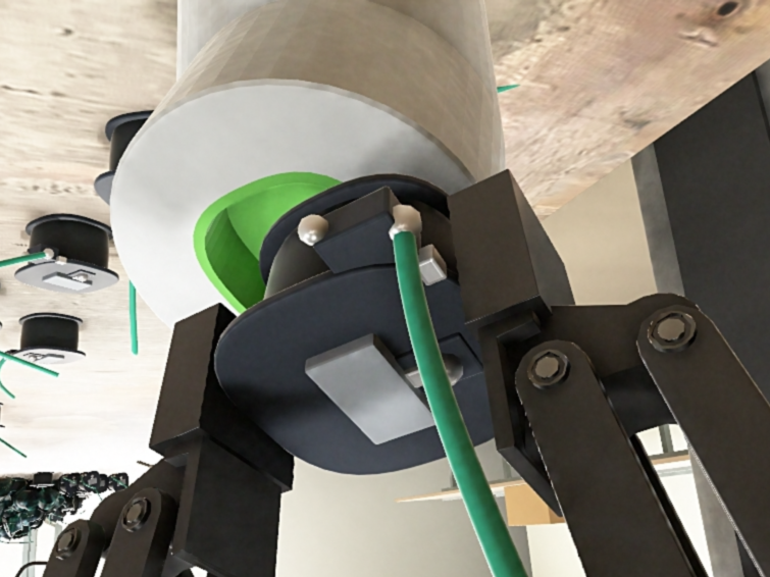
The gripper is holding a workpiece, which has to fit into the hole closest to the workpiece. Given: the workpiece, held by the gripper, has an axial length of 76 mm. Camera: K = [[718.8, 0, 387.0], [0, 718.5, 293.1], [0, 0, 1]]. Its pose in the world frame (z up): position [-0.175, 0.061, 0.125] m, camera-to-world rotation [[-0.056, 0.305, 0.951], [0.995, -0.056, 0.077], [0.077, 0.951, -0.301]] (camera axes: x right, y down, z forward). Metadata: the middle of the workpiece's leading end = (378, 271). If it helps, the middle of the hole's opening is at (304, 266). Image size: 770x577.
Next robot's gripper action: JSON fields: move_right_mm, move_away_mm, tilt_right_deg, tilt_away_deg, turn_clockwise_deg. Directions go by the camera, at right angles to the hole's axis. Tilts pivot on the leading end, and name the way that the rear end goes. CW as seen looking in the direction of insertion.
{"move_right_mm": -11.4, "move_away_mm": 17.4, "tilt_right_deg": -7, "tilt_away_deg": 1, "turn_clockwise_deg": 0}

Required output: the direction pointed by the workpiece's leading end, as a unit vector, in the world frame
[0.50, 0.10, -0.86]

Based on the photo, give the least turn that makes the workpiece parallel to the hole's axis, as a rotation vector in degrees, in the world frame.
[6, 0, 3]

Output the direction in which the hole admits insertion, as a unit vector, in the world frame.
[0.49, 0.22, -0.84]

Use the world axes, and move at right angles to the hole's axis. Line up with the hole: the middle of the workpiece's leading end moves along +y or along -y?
-y

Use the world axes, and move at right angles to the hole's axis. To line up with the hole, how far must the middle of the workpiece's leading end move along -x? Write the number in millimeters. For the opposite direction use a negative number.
-14

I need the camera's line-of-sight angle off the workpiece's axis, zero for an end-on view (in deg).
41

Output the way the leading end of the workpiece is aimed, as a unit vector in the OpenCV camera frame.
[0.01, -0.67, 0.74]

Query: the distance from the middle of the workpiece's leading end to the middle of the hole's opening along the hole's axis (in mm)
16

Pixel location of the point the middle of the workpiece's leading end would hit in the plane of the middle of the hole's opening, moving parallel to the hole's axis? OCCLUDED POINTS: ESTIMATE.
(391, 207)

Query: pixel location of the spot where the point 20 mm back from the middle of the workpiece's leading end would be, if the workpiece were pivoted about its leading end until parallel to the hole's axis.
(356, 375)

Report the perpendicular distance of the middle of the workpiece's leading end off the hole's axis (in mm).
21
